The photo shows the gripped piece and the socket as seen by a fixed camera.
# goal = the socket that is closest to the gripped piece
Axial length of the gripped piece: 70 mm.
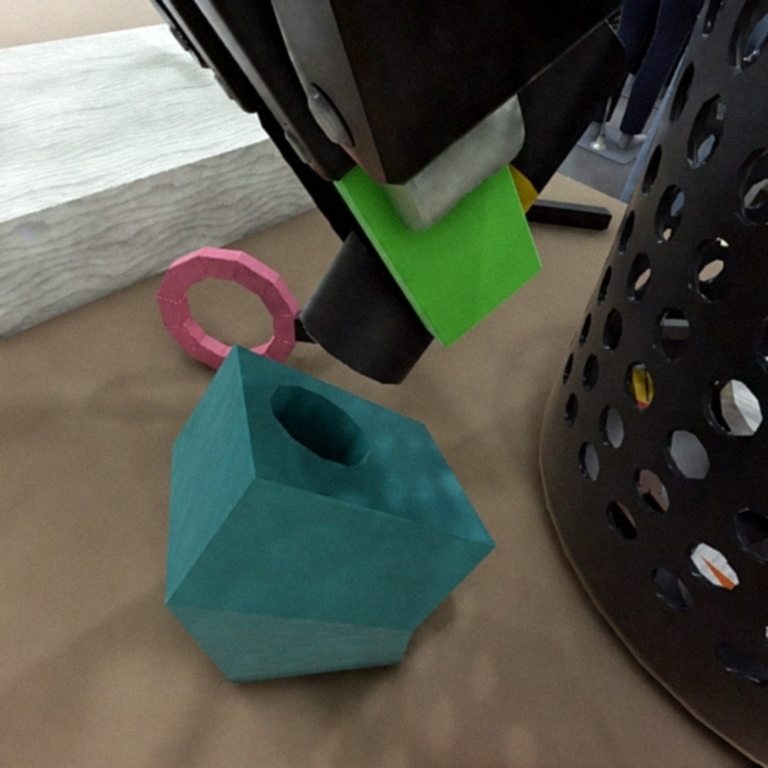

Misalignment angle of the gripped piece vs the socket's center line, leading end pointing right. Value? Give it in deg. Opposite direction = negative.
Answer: 1

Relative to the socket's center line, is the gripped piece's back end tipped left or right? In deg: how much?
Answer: left, 1 deg

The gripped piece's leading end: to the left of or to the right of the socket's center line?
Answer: left

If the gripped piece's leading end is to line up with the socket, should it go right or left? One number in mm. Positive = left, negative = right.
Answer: -4.3
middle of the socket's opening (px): (321, 423)
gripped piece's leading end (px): (352, 347)
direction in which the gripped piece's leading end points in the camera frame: [-0.56, 0.77, 0.30]
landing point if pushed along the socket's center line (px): (306, 412)
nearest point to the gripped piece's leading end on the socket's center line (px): (368, 359)
